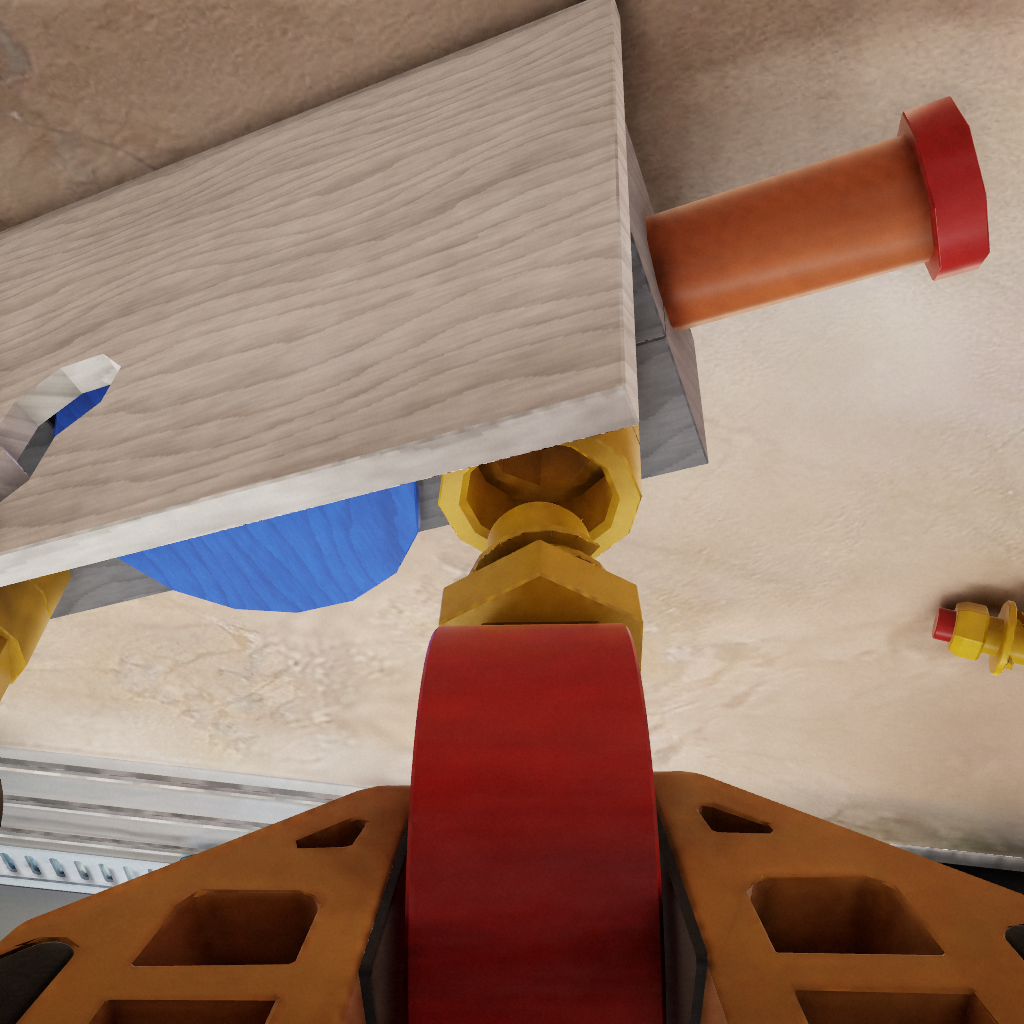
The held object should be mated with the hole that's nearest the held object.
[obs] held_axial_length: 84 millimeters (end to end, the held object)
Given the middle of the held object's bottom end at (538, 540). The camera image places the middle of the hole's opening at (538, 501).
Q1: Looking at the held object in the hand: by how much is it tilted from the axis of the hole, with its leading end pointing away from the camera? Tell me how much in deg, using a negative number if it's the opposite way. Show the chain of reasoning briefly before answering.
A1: If it were straight, the held object would be seen about 47° from end-on
It's seen about 32° from end-on
Its rear end leans 47 - 32 = 15° closer to the camera, so its leading end points farther from the camera
Final answer: +15
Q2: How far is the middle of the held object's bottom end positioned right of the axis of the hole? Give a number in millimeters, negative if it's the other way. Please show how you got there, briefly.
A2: Leading end at (538, 540), hole at (538, 501)
Gap along the axis ≈ 4.2 mm
Pushed straight in, it lands at (539, 519)
Its miss has a component of 2.4 px right
Scale that way ≈ 6.79 px/mm
Offset = 2.4 / 6.79 = 0.4 mm
Final answer: +0.4
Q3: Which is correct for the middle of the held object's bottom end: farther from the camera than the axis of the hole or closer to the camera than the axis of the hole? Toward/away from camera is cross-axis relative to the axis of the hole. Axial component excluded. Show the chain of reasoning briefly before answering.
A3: Leading end at (538, 540), hole at (538, 501)
Gap along the axis ≈ 4.2 mm
Pushed straight in, it lands at (539, 519)
Its miss has a component of 18.2 px farther from the camera
Scale that way ≈ 4.81 px/mm
Offset = 18.2 / 4.81 = 3.8 mm
Final answer: Farther
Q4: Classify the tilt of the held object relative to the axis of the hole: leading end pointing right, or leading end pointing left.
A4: Left
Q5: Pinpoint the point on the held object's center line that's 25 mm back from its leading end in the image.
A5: (540, 647)
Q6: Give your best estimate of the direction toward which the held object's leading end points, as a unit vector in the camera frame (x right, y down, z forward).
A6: [0.01, -0.51, 0.86]
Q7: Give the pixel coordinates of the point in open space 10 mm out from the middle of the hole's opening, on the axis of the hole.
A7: (535, 551)
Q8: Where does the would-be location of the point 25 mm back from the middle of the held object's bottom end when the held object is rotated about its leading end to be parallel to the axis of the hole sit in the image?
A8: (530, 682)
